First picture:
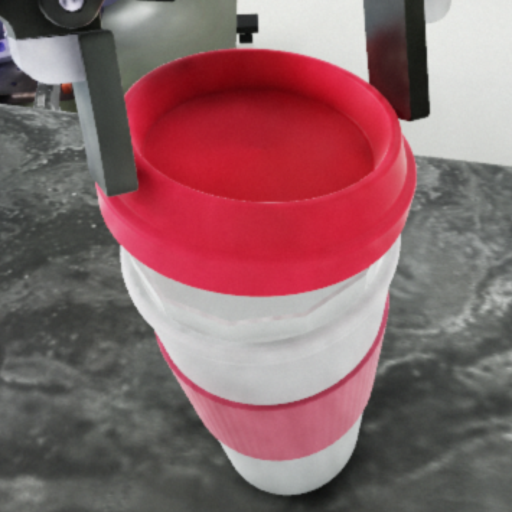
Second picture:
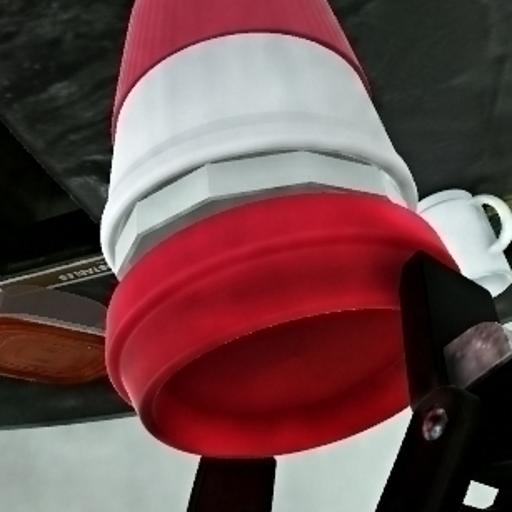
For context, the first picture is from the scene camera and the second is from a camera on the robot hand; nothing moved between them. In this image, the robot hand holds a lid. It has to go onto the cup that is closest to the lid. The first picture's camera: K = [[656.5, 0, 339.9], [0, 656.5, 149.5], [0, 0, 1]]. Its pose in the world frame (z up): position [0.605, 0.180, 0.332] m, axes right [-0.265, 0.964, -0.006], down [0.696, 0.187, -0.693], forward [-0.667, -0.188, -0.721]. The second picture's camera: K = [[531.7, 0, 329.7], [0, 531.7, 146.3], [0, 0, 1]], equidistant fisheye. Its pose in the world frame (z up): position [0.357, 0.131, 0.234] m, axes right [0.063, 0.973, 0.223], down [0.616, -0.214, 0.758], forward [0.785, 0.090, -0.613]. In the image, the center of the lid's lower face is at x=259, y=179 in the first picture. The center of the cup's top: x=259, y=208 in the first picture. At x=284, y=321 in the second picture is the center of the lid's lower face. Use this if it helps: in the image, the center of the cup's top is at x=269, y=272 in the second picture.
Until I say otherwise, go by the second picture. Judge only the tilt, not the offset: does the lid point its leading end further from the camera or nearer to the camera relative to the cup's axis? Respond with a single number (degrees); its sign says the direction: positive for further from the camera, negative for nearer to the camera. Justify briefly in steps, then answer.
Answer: If it were straight, the lid would be seen about 69° from end-on
It's seen about 58° from end-on
Its rear end leans 69 - 58 = 11° nearer to the camera, so its leading end points further from the camera
Final answer: 11
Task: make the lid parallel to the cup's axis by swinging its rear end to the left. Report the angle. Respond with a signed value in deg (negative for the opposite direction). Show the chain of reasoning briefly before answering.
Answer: Leading end at x=284, y=321
20 mm back along its center line: x=304, y=388
If it were straight, that would be at x=299, y=394
The difference has a component of 5.4 px to the right
At about 4.17 px/mm, that's 5.4 / 4.17 = 1.3 mm
Its rear end leans asin(1.3 / 20) = 4° that way, so its leading end points to the left
Final answer: 4
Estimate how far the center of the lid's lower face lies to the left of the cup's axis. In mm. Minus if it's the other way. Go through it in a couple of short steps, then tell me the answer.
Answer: Leading end at x=284, y=321, cup at x=269, y=272
Gap along the axis ≈ 14.5 mm
Pushed straight on, it lands at x=274, y=272
Its miss has a component of 5.3 px to the right
Scale that way ≈ 3.69 px/mm
Offset = 5.3 / 3.69 = 1.4 mm
Final answer: -1.4
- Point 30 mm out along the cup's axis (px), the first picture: x=249, y=141
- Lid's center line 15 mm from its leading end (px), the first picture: x=261, y=138
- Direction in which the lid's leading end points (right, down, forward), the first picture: [-0.12, 0.80, 0.59]
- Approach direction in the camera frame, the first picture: [0.01, 0.69, 0.72]
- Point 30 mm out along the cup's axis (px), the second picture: x=290, y=378
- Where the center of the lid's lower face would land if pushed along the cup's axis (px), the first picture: x=263, y=209
